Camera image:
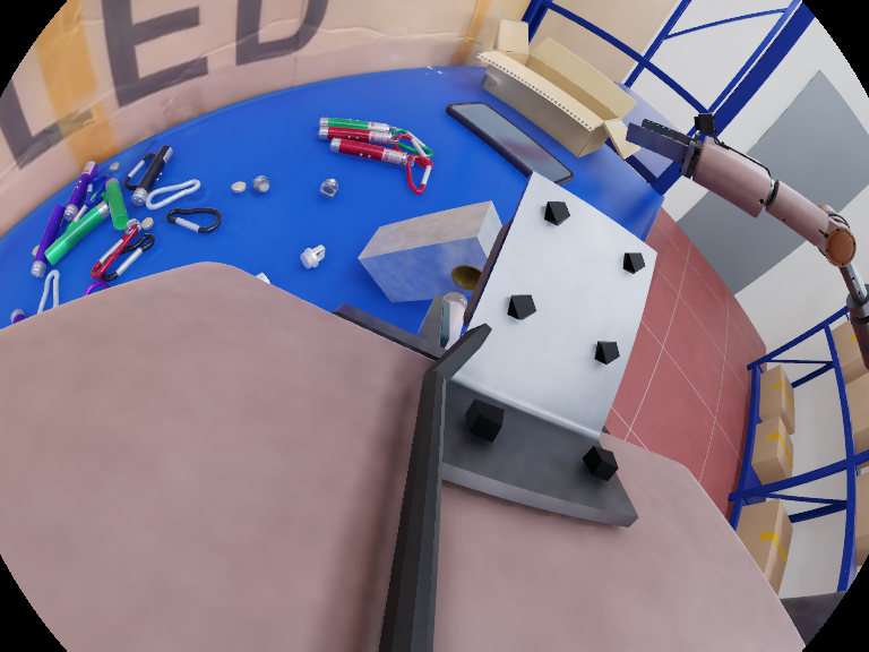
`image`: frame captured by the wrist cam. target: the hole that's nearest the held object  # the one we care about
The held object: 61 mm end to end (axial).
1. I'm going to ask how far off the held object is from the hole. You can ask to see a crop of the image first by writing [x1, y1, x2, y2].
[400, 240, 520, 360]
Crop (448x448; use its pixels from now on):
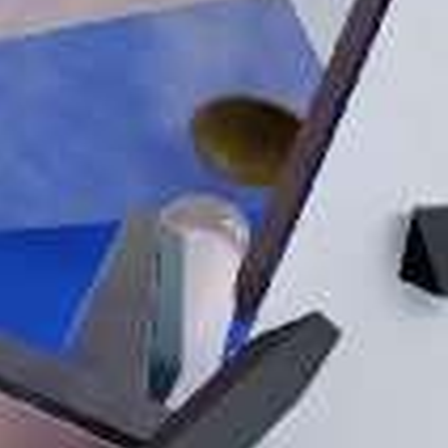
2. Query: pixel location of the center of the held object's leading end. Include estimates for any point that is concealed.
[206, 222]
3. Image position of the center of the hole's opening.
[255, 143]
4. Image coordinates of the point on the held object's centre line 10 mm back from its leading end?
[190, 271]
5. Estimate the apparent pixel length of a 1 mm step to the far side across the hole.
5.1
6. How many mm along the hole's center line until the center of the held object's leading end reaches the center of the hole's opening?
7.5 mm
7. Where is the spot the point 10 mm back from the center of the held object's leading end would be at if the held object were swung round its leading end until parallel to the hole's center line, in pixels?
[183, 279]
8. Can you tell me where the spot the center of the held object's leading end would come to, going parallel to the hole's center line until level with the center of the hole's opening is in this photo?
[222, 182]
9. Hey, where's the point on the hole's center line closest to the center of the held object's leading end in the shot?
[239, 184]
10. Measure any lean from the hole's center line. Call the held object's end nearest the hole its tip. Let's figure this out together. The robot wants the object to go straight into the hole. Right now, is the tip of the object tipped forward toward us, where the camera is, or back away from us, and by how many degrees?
Back away from us, 11.9 degrees.
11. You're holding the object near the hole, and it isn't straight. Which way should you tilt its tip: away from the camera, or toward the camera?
toward
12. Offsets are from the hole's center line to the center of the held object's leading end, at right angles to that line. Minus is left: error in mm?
-2.2 mm
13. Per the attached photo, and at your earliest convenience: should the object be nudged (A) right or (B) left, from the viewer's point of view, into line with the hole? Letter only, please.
A
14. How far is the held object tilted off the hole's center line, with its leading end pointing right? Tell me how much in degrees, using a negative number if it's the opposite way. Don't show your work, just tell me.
-2.3
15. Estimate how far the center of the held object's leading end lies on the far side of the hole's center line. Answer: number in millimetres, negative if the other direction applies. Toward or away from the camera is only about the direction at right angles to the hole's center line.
10.0
